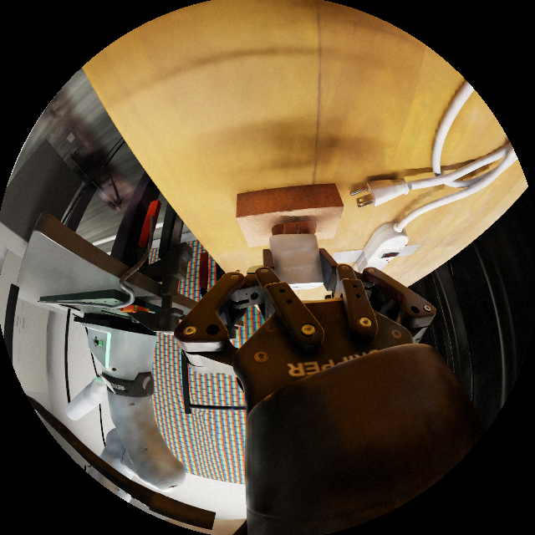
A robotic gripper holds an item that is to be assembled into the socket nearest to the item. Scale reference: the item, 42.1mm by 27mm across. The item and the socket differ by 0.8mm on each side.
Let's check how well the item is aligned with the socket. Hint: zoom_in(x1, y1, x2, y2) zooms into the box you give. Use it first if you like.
zoom_in(230, 190, 350, 310)
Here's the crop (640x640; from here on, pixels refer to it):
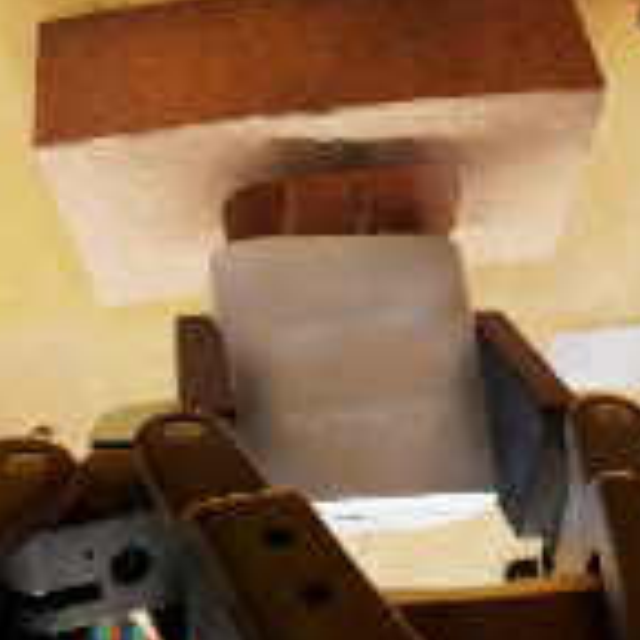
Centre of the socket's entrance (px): [342, 219]
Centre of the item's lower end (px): [321, 186]
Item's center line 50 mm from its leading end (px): [353, 469]
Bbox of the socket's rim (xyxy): [221, 165, 460, 267]
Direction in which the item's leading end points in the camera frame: [-0.06, -0.96, 0.28]
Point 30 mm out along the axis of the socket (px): [365, 366]
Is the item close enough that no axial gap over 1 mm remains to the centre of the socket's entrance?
Yes
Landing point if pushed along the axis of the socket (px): [321, 186]
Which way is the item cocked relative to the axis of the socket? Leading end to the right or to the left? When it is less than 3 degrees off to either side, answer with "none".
none
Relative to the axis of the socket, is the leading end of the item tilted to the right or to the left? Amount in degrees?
Right, 1 degree
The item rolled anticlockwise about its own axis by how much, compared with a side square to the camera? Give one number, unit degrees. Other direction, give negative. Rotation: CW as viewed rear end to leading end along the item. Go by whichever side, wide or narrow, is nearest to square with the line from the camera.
-12
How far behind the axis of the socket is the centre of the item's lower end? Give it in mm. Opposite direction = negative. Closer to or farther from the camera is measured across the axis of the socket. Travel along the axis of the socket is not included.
-11
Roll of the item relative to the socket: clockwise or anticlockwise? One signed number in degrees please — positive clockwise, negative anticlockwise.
+9
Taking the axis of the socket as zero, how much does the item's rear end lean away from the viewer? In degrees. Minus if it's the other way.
+7
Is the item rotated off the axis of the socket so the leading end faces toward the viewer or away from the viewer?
Toward
